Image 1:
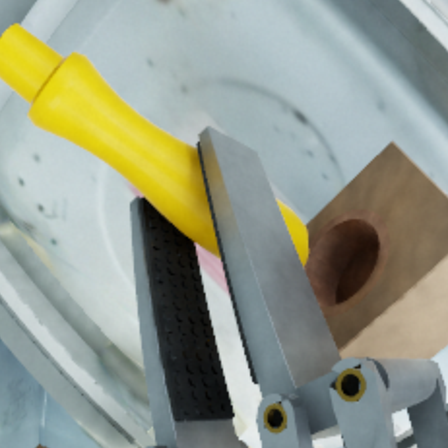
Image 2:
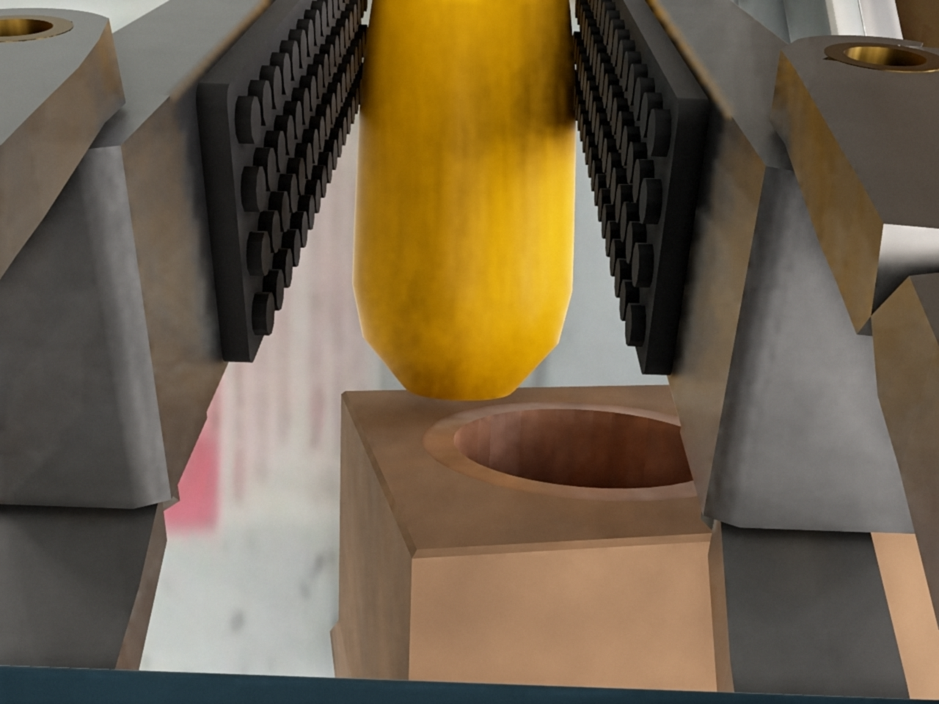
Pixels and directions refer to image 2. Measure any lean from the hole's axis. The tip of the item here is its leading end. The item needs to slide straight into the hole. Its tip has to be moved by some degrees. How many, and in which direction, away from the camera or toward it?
2 degrees, away from the camera.

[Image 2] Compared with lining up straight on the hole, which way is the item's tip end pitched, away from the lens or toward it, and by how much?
Toward the lens, 2°

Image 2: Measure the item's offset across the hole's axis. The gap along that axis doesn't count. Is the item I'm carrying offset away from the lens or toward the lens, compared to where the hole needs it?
It's offset away from the lens.

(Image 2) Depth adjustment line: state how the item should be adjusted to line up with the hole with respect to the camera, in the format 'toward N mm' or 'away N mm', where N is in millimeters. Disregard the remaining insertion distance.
toward 7.8 mm

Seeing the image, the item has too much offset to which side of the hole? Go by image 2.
The left

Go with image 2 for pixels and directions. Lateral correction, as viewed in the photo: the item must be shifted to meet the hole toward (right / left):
Right

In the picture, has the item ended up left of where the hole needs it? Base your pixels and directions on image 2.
Yes
